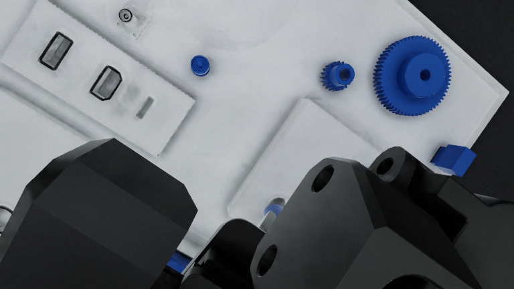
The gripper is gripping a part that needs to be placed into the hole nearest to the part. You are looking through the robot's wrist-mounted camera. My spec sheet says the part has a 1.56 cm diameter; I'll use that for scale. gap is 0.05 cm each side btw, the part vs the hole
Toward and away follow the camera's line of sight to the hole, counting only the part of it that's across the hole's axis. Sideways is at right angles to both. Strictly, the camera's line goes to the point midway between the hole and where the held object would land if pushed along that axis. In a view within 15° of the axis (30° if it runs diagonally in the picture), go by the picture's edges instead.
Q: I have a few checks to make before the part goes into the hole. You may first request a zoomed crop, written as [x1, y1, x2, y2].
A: [210, 150, 310, 250]
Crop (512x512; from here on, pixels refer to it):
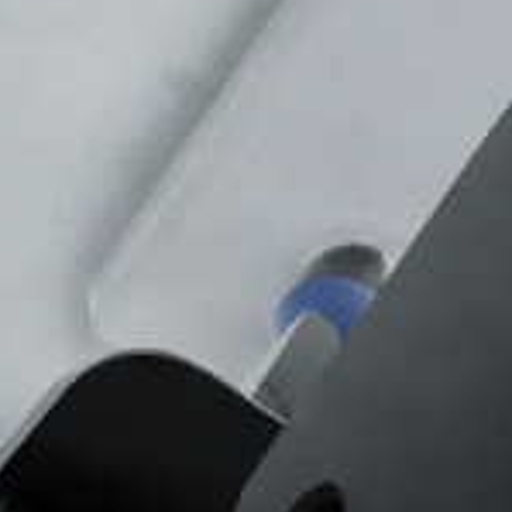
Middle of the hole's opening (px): (351, 298)
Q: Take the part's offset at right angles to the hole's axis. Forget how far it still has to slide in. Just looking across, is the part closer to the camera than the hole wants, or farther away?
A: closer
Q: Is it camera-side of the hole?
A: Yes.
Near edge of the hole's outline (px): (323, 252)
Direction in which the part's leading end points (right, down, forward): [-0.05, -0.16, 0.99]
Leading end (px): (329, 328)
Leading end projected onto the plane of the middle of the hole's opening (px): (300, 277)
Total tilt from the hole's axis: 6°
